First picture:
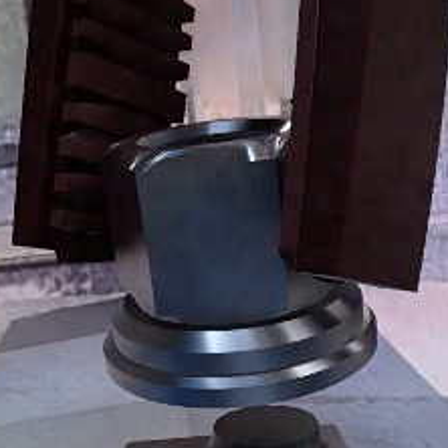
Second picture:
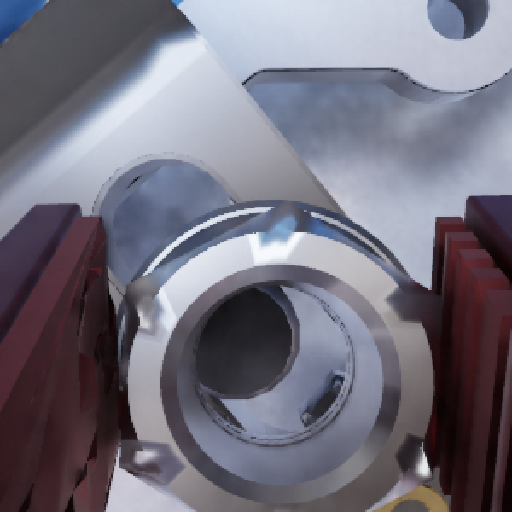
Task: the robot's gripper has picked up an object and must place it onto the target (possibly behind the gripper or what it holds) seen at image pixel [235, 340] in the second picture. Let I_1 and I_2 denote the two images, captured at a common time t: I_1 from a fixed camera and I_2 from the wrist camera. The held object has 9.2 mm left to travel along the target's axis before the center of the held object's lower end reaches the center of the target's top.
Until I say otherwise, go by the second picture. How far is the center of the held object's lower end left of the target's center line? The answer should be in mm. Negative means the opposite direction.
-3.5
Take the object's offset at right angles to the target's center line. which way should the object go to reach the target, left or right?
left
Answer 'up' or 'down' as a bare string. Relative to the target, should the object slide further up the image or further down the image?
up
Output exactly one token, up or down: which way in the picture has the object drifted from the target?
down
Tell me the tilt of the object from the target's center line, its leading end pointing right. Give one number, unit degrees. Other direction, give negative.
1.4
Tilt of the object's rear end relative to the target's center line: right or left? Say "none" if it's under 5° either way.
none
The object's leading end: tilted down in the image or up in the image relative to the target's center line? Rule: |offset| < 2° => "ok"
down
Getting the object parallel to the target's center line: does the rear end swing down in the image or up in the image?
down
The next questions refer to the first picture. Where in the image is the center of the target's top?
[265, 424]
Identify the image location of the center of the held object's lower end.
[240, 344]
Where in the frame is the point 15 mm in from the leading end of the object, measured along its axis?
[227, 220]
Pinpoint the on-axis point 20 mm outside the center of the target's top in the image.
[257, 256]
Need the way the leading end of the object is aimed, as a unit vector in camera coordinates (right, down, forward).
[0.16, 0.92, 0.36]
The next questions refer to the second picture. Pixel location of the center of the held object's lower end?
[271, 360]
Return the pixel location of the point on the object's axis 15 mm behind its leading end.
[276, 373]
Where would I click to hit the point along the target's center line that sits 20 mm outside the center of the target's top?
[238, 373]
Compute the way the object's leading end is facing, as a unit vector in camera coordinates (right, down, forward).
[0.00, -0.02, 1.00]
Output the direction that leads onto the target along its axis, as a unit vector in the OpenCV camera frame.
[-0.02, -0.12, 0.99]
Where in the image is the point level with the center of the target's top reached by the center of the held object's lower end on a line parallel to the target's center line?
[267, 347]
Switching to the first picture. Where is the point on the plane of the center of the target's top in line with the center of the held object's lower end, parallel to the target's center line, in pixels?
[244, 417]
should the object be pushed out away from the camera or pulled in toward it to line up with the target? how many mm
pulled in toward the camera, 2.5 mm
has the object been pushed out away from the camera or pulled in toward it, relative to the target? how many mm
pushed out away from the camera, 2.5 mm
